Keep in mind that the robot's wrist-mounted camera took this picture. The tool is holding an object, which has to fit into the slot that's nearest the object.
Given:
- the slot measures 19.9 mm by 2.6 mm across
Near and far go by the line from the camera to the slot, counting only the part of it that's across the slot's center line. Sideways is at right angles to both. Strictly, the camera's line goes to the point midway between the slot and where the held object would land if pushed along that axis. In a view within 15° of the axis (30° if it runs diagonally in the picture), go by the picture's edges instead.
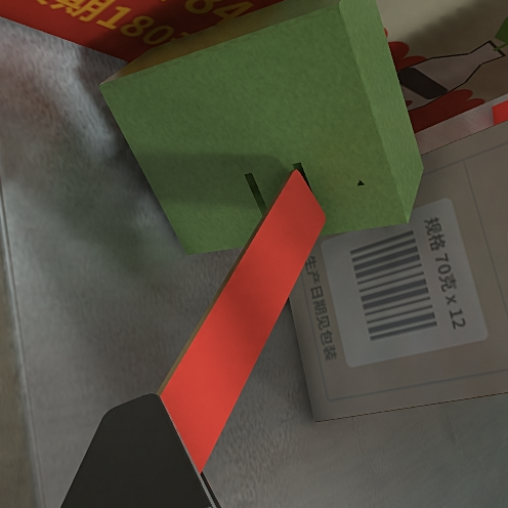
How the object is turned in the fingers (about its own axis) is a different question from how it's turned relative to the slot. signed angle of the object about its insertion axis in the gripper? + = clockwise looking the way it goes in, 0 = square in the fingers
-19°
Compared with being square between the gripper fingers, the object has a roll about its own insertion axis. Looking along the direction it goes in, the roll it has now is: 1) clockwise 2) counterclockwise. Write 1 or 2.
2
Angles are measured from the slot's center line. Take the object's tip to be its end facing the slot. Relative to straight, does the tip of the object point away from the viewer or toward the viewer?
toward
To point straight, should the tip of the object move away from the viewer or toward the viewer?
away
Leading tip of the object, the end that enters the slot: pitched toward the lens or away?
Toward the lens
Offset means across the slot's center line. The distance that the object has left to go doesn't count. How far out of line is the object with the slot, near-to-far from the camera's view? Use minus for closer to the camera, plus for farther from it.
-3 mm
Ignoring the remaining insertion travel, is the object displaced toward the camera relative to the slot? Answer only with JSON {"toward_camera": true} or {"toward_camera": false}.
{"toward_camera": true}
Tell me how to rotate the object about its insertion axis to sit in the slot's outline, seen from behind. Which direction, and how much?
Clockwise, 6 degrees
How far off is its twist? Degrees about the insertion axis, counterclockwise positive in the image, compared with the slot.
+6
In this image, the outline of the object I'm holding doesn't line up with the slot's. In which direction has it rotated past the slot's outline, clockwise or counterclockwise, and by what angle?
Counterclockwise, 6°.
